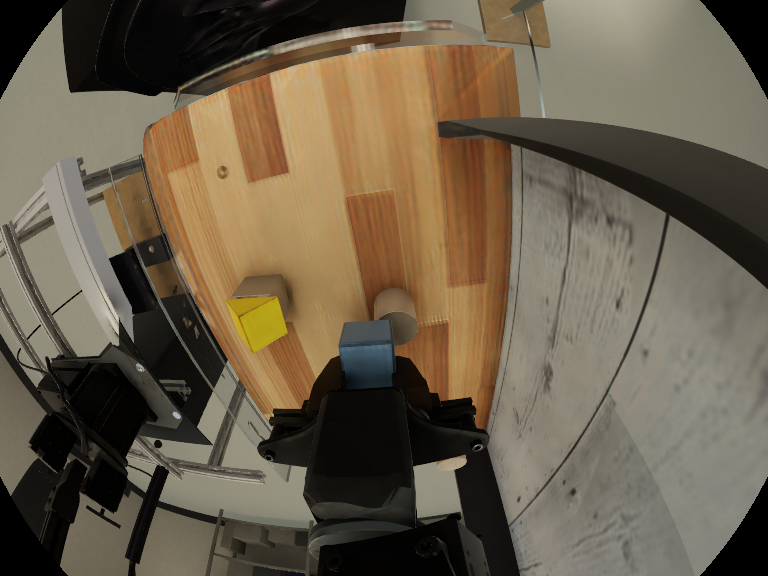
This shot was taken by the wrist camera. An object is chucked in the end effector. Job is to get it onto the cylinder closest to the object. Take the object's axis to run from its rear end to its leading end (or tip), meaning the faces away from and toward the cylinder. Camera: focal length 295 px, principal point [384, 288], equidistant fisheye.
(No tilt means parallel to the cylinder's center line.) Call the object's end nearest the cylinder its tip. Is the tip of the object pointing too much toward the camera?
No

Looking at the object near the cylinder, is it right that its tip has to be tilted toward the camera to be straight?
Yes

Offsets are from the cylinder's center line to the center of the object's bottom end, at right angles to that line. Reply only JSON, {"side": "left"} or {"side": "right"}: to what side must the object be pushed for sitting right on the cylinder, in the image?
{"side": "right"}

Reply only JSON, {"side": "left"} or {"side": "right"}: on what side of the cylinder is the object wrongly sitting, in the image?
{"side": "left"}

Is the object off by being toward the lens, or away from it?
Away from the lens, 12.6 mm.

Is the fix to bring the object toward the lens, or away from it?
Toward the lens, 12.6 mm.
